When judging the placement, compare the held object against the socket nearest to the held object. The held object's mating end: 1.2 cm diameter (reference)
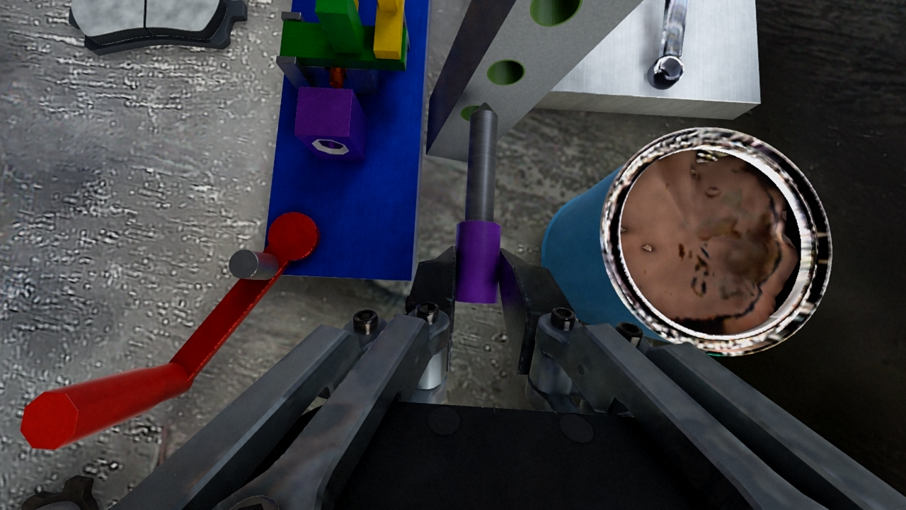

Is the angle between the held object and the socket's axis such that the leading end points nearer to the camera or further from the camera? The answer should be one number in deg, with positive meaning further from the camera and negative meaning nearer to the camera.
-1
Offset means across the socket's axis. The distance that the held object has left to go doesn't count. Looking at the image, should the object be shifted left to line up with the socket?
No
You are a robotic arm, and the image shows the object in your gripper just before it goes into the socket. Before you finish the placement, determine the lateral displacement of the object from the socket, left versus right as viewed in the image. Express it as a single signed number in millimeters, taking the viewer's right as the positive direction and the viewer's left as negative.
-8.4 mm
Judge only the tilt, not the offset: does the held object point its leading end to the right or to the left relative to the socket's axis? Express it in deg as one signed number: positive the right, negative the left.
0
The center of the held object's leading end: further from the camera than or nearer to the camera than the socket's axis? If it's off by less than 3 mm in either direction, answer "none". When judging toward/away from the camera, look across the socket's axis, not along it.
further
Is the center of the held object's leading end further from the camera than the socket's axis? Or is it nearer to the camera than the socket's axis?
further
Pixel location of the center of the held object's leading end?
[484, 103]
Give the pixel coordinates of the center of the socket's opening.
[505, 73]
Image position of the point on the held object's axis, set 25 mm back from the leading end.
[482, 159]
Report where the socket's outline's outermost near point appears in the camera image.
[506, 60]
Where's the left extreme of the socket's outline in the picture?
[488, 73]
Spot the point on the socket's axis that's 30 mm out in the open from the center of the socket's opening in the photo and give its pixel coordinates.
[503, 141]
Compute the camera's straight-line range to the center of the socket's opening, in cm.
15.3 cm
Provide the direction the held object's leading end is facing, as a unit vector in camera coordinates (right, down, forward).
[0.06, -0.99, 0.09]
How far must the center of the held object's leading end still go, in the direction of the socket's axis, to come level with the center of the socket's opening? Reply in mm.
11.3 mm
